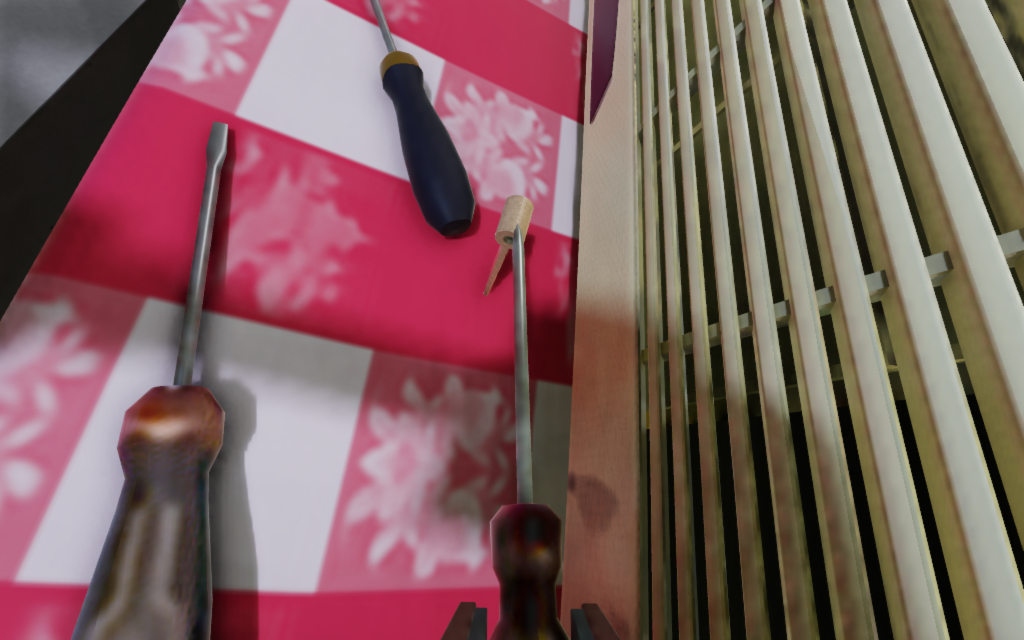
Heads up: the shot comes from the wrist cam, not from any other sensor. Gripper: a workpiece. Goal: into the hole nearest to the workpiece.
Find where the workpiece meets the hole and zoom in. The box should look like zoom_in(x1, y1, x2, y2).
zoom_in(470, 190, 580, 300)
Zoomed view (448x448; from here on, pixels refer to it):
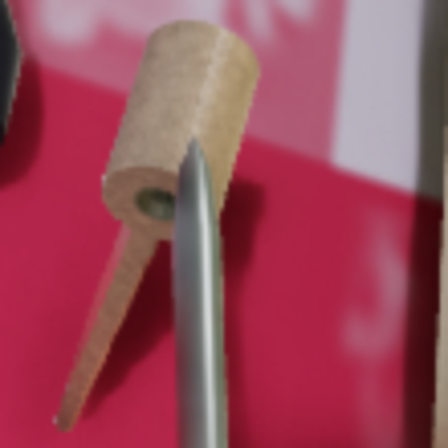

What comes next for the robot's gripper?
Tilt the workpiece's rear end 14 deg left and 3 deg farther from the camera, pivoting on its leading end. Move the workpiece 1.5 mm left and 12.7 mm farther from the camera. Then slide it straight in.

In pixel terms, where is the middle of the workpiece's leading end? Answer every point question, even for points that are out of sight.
[193, 138]

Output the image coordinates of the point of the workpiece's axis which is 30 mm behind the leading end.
[201, 403]

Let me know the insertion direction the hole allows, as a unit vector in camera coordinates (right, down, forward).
[0.24, -0.88, 0.42]

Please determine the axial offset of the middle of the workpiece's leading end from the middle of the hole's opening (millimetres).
0.2 mm

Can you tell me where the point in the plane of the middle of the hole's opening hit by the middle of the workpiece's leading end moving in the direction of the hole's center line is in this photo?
[194, 137]
